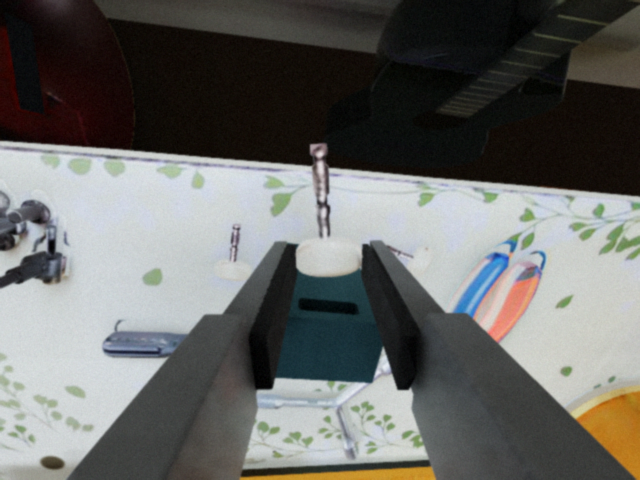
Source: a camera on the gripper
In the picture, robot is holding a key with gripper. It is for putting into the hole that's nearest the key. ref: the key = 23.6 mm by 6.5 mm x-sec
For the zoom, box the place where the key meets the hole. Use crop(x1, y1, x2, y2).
crop(190, 80, 530, 420)
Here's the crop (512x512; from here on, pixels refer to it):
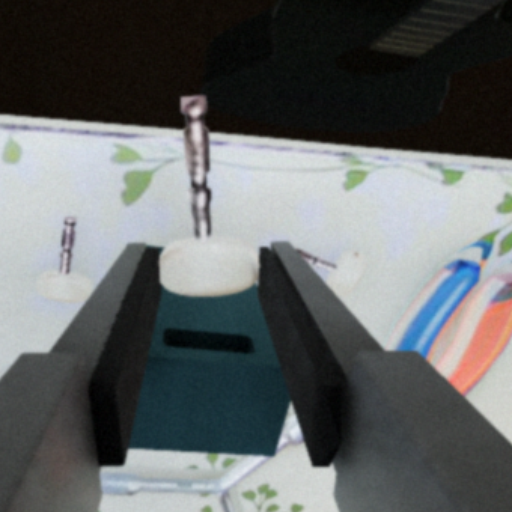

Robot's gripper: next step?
Swing the key's rear end 12 degrees to the right and 3 degrees away from the viewer, pivoting on its leading end. Roll it 5 degrees anticlockwise, as seen from its rear end. Move the key 2 mm to the right and 8 mm away from the viewer. Then push it straight in.

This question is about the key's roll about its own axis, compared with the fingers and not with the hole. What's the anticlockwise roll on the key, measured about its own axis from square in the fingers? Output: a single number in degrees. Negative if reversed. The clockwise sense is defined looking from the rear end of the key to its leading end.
0
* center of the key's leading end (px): (210, 292)
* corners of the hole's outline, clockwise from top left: (163, 327), (250, 335), (257, 354), (162, 346)
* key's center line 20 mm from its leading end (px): (205, 212)
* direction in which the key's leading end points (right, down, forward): [0.07, 0.94, 0.34]
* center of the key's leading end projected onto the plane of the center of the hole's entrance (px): (199, 357)
